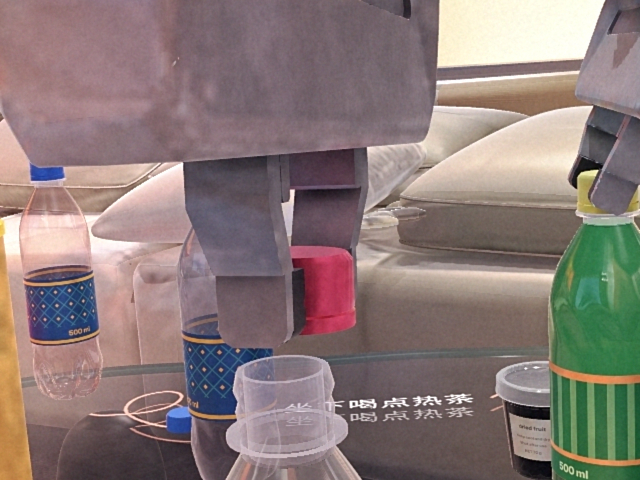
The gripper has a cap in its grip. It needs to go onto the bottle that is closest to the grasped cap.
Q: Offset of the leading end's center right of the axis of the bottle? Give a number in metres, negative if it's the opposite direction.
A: 0.0048

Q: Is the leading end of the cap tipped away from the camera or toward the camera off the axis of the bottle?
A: Toward

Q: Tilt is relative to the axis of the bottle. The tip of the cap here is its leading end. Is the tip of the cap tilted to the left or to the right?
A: The tip is tilted to the left.

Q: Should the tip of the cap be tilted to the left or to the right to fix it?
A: The tip should be tilted to the right.

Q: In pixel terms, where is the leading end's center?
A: (297, 323)

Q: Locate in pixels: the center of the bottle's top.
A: (282, 368)

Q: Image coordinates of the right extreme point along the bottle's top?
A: (330, 365)

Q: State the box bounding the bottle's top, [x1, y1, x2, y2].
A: [235, 354, 329, 383]

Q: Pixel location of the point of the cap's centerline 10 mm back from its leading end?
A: (296, 286)

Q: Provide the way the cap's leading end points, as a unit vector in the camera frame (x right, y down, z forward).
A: [0.02, 0.99, 0.11]

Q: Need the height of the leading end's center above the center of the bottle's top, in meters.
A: 0.0118

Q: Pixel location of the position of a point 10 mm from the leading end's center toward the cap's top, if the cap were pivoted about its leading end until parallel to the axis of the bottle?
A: (294, 287)

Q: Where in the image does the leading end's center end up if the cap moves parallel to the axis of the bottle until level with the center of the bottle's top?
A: (300, 366)
